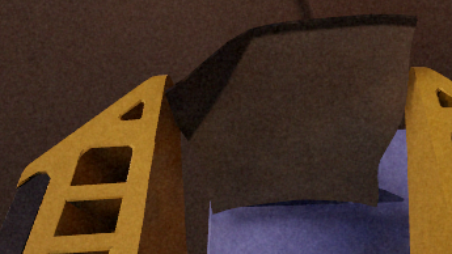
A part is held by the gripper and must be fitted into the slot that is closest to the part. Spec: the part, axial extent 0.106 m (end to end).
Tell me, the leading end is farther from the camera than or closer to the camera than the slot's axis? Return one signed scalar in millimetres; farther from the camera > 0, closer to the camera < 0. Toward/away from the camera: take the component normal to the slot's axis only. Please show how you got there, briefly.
Leading end at (294, 204), slot at (323, 195)
Gap along the axis ≈ 5.5 mm
Pushed straight in, it lands at (294, 210)
Its miss has a component of 18.6 px closer to the camera
Scale that way ≈ 2.7 px/mm
Offset = 18.6 / 2.7 = 6.9 mm
=> -6.9

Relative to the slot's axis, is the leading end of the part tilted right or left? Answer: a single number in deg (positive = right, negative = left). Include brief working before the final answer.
Leading end at (294, 204)
50 mm back along its center line: (296, 142)
If it were straight, that would be at (298, 141)
The difference has a component of 2.1 px left
At about 3.59 px/mm, that's 2.1 / 3.59 = 0.6 mm
Its rear end leans asin(0.6 / 50) = 1° that way, so its leading end points right
=> 1

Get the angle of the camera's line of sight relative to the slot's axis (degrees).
21

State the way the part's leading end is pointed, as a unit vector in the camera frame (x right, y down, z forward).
[-0.03, 0.57, 0.82]

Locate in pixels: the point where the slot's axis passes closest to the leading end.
(324, 189)

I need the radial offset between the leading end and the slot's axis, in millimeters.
12.0
